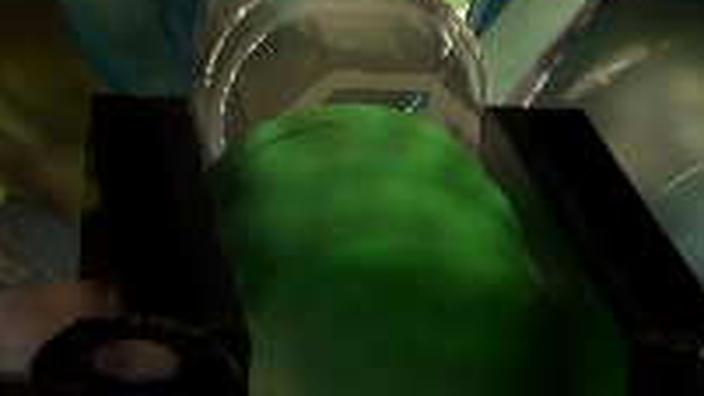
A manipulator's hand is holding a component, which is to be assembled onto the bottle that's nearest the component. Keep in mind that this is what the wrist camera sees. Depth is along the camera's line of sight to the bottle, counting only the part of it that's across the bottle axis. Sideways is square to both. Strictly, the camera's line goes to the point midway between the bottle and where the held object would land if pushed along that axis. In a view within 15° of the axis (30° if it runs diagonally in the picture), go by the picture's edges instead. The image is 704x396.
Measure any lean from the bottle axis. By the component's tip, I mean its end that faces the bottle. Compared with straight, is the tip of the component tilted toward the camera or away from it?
The tip is tilted 5° toward the camera.
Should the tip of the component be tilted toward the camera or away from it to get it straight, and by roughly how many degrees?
Away from the camera, 5°
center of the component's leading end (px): [338, 255]
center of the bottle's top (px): [373, 189]
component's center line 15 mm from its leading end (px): [375, 366]
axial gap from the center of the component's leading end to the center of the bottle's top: 9.7 mm
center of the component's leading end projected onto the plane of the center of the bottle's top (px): [321, 202]
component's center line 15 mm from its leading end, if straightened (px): [369, 350]
